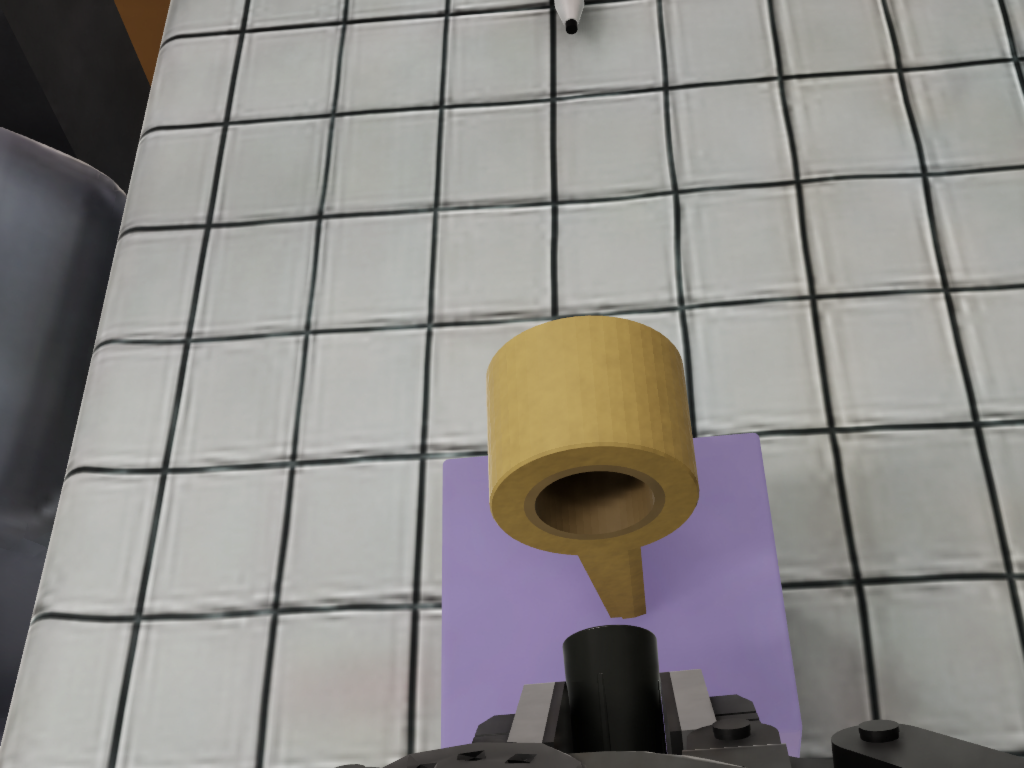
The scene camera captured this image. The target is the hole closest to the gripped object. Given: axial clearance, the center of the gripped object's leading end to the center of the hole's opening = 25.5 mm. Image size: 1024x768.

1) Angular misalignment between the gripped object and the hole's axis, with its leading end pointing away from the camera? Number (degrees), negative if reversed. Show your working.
If it were straight, the gripped object would be seen about 64° from end-on
It's seen about 69° from end-on
Its rear end leans 69 - 64 = 5° away from the camera, so its leading end points towards the camera
Final answer: -5

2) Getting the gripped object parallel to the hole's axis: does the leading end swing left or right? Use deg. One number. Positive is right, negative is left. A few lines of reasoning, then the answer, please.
Leading end at (609, 642)
10 mm back along its center line: (614, 699)
If it were straight, that would be at (613, 697)
The difference has a component of 0.4 px right
At about 6.1 px/mm, that's 0.4 / 6.1 = 0.1 mm
Its rear end leans asin(0.1 / 10) = 1° that way, so its leading end points left
Final answer: +1

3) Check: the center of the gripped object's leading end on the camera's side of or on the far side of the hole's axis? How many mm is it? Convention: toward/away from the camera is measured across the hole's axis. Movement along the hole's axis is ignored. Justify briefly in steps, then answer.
Leading end at (609, 642), hole at (594, 503)
Gap along the axis ≈ 25.5 mm
Pushed straight in, it lands at (598, 512)
Its miss has a component of 8.6 px away from the camera
Scale that way ≈ 2.94 px/mm
Offset = 8.6 / 2.94 = 2.9 mm
Final answer: far side, 2.9 mm

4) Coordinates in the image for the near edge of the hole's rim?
(591, 471)

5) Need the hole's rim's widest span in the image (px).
120 px

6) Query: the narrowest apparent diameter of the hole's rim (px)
63 px

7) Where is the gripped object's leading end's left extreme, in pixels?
(562, 645)

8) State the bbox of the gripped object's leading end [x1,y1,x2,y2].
[562, 623, 656, 659]

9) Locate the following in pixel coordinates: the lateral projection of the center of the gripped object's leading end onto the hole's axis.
(604, 634)
